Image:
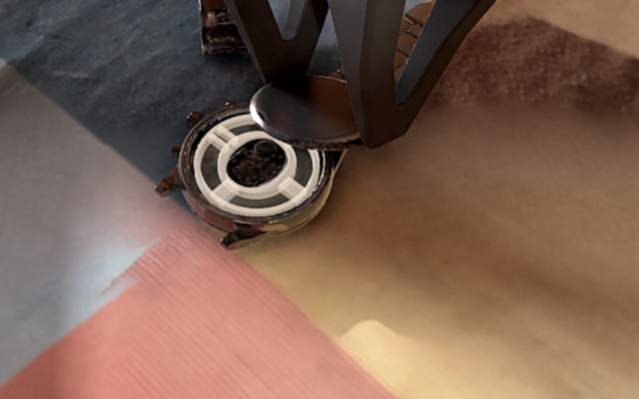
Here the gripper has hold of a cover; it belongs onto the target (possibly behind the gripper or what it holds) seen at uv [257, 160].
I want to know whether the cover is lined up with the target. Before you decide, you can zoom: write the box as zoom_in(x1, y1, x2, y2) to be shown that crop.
zoom_in(190, 0, 550, 360)
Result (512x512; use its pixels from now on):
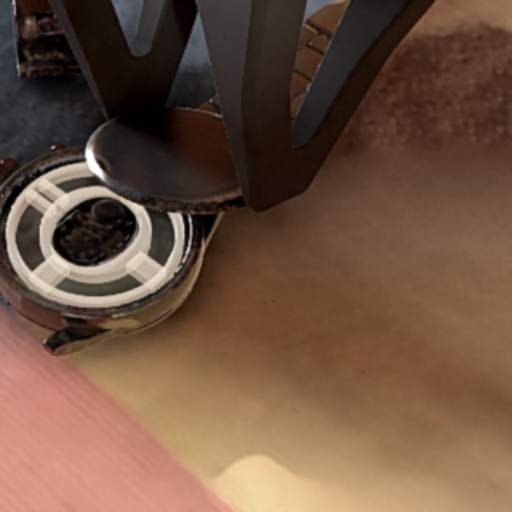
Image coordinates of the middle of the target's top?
(95, 228)
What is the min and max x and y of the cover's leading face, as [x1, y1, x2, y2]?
[85, 114, 276, 217]
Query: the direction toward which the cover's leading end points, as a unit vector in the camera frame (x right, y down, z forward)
[-0.10, 0.78, 0.61]
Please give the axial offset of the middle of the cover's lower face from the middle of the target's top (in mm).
6.4 mm
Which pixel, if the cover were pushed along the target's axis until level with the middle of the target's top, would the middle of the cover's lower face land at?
(179, 182)
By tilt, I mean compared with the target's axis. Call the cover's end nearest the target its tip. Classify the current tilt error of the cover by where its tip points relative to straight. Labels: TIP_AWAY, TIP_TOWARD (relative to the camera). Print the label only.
TIP_TOWARD
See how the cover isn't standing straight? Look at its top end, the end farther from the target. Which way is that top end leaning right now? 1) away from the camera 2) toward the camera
1
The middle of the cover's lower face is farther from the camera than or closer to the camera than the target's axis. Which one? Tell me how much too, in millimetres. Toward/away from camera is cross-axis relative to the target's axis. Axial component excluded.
farther, 13.2 mm
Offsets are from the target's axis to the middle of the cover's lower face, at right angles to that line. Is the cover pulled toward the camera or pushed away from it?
pushed
